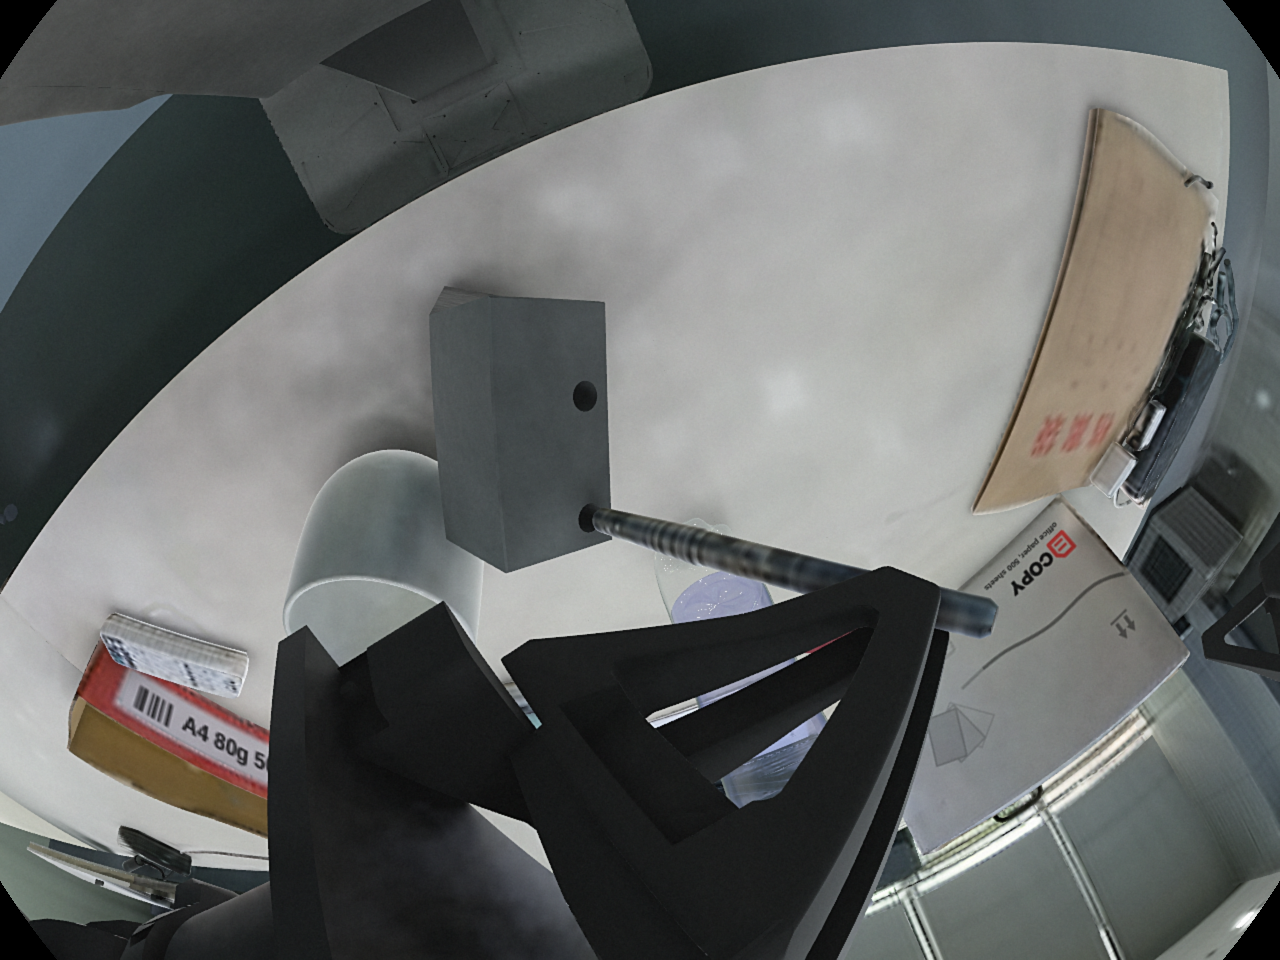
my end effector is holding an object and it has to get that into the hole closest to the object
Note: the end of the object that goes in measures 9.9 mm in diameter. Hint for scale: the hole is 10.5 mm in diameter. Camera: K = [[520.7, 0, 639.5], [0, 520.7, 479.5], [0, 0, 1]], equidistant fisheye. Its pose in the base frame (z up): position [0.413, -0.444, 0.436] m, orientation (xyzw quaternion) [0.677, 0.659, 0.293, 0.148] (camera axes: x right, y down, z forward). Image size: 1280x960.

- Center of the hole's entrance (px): (590, 517)
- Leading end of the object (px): (600, 519)
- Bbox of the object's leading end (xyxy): [590, 506, 610, 531]
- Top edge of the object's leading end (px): (603, 507)
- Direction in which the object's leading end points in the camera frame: [-0.65, -0.11, 0.75]
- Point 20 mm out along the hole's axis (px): (629, 529)
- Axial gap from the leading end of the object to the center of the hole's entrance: 5.2 mm
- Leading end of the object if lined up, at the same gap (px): (599, 520)
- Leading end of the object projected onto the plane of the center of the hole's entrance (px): (590, 516)
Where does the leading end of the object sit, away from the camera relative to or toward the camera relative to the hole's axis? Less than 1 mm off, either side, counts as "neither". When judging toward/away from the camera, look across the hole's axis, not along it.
neither
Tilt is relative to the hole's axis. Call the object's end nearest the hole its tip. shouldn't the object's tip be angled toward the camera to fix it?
yes
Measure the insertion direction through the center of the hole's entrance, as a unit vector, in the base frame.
[0.32, -0.55, -0.77]
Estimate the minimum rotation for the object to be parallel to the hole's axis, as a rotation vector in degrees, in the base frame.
[-3, 2, -3]
